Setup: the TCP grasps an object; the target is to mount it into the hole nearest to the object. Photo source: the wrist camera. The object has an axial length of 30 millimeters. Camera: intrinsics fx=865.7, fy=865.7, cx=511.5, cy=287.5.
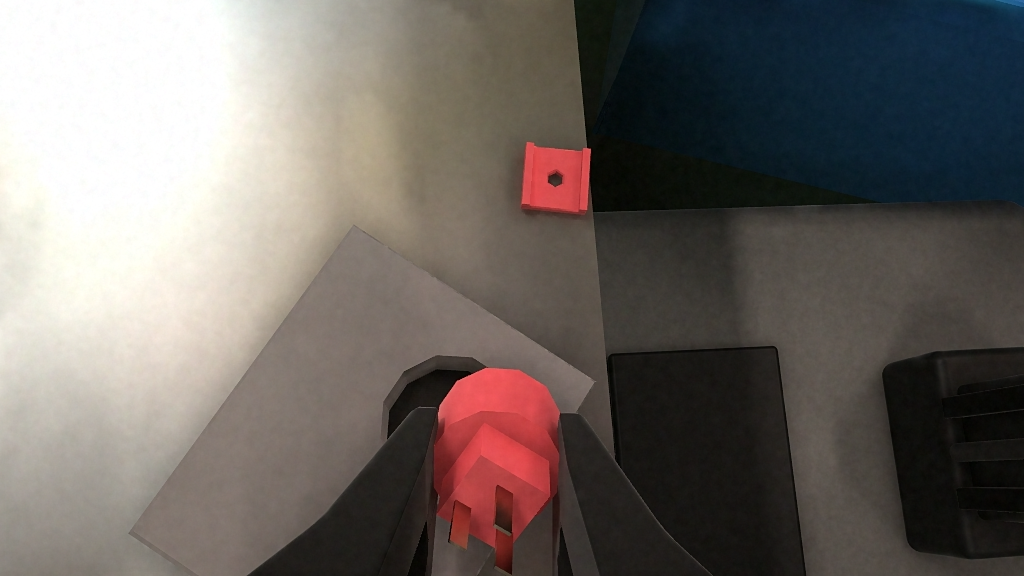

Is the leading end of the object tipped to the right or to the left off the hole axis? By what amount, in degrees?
5° right
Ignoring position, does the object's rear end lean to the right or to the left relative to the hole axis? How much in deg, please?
5° left
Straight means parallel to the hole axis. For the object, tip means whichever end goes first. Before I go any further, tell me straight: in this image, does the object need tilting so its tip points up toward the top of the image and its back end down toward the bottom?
No
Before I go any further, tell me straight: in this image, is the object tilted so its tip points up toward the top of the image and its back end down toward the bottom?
Yes
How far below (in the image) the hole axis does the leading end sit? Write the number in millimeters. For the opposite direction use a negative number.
0
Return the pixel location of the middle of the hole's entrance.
x=450, y=423
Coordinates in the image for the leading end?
x=499, y=420
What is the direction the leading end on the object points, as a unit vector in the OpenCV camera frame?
[0.02, -0.33, 0.95]
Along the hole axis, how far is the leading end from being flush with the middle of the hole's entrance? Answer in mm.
Unclear from nearly end-on: probably 5 to 19 mm. A side view would help.
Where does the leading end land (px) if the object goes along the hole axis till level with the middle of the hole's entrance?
x=493, y=426
